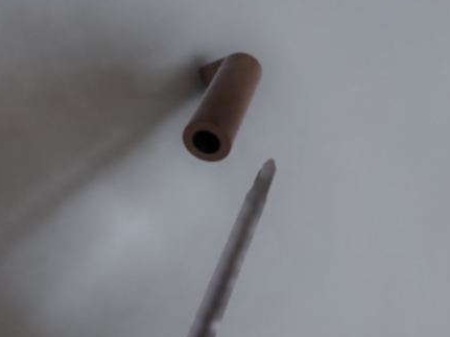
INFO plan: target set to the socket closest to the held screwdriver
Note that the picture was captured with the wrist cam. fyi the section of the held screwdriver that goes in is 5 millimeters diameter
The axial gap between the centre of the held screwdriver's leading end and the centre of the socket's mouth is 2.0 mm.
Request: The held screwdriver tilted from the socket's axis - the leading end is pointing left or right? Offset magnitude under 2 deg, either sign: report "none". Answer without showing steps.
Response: right
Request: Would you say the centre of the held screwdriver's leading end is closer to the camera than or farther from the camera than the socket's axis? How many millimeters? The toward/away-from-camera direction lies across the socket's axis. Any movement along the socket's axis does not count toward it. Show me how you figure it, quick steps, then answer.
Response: Leading end at (271, 159), socket at (206, 142)
Gap along the axis ≈ 2.0 mm
Pushed straight in, it lands at (273, 154)
Its miss has a component of 12.9 px closer to the camera
Scale that way ≈ 2.79 px/mm
Offset = 12.9 / 2.79 = 4.6 mm
=> closer, 4.6 mm
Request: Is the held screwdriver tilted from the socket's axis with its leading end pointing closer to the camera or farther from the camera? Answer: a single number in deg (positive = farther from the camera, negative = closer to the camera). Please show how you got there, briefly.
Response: Leading end at (271, 159)
30 mm back along its center line: (234, 252)
If it were straight, that would be at (243, 248)
The difference has a component of 8.1 px farther from the camera
At about 2.8 px/mm, that's 8.1 / 2.8 = 2.9 mm
Its rear end leans asin(2.9 / 30) = 6° that way, so its leading end points closer to the camera
=> -6
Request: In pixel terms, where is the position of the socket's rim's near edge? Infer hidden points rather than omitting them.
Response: (209, 131)
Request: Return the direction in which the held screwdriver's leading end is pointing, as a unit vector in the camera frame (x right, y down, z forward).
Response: [0.42, -0.67, 0.61]
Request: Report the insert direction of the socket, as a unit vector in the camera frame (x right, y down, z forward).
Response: [0.37, -0.63, 0.69]
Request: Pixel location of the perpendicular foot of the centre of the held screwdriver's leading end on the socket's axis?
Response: (203, 146)
